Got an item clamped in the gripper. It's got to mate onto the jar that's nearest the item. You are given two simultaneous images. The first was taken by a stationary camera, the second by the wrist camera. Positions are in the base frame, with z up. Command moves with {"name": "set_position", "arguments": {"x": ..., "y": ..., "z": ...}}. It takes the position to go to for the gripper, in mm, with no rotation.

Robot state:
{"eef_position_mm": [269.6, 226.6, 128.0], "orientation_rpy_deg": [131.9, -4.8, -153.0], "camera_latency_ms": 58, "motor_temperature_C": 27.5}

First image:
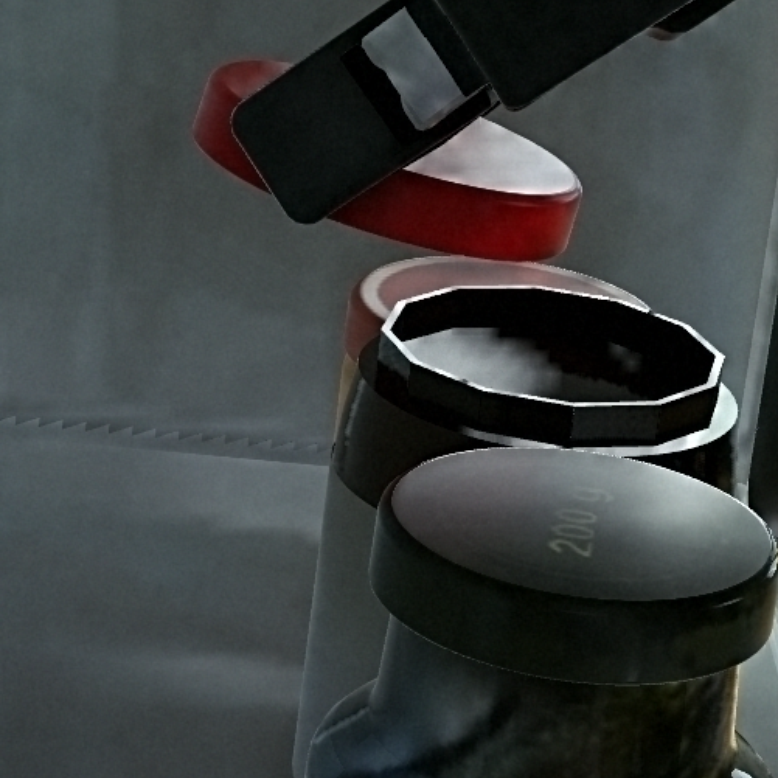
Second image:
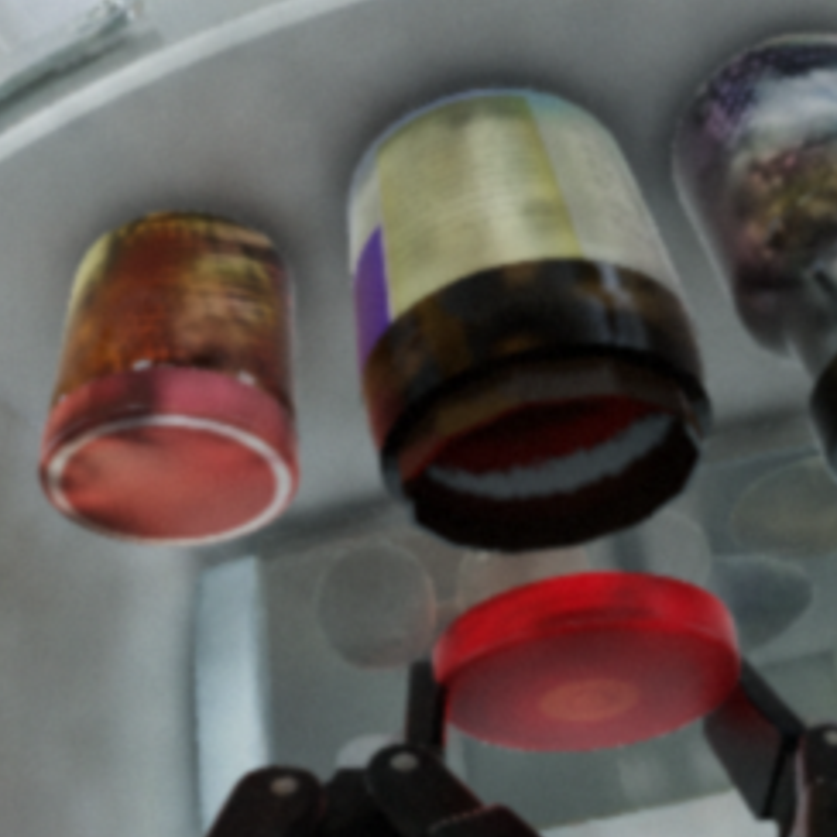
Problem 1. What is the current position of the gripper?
[269.6, 226.6, 128.0]

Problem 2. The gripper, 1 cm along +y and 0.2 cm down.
{"name": "set_position", "arguments": {"x": 269.6, "y": 236.6, "z": 126.0}}
